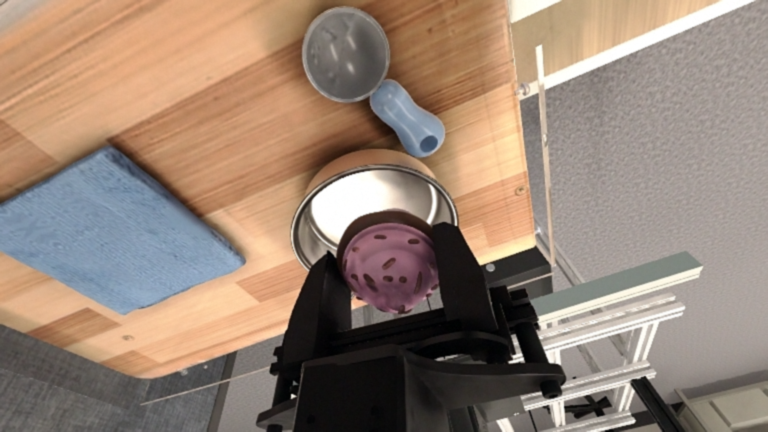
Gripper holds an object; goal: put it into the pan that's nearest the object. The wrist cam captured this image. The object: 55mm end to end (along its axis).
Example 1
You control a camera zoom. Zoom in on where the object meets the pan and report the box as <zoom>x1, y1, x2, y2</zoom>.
<zoom>260, 30, 640, 410</zoom>
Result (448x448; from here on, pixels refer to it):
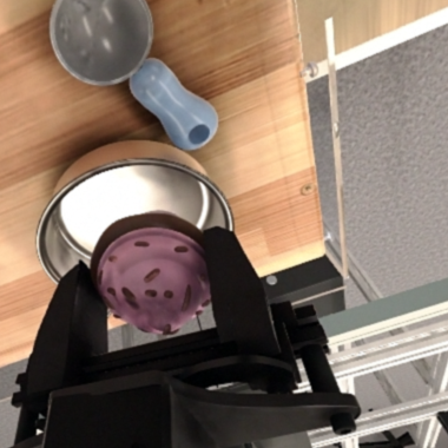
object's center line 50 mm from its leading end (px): [151, 312]
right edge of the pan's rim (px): [230, 229]
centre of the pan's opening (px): [139, 244]
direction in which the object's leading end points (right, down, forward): [0.09, -0.45, 0.89]
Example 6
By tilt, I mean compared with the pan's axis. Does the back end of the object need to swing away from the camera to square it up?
Yes
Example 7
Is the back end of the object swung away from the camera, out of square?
No
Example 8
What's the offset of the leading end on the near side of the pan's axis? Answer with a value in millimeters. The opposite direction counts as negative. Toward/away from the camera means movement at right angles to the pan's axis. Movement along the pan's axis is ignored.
11.6
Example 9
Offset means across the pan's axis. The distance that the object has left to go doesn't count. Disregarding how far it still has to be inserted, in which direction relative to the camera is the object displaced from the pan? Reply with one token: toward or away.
toward
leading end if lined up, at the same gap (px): [141, 259]
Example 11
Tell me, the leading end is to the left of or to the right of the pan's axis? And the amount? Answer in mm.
right, 9.8 mm
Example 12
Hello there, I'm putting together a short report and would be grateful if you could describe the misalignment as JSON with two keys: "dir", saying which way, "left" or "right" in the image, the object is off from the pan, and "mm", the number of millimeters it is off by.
{"dir": "right", "mm": 9.8}
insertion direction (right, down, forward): [-0.11, -0.64, 0.76]
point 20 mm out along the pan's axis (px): [143, 275]
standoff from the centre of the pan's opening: 10.0 mm
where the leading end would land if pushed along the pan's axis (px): [156, 224]
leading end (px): [159, 238]
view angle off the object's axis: 30°
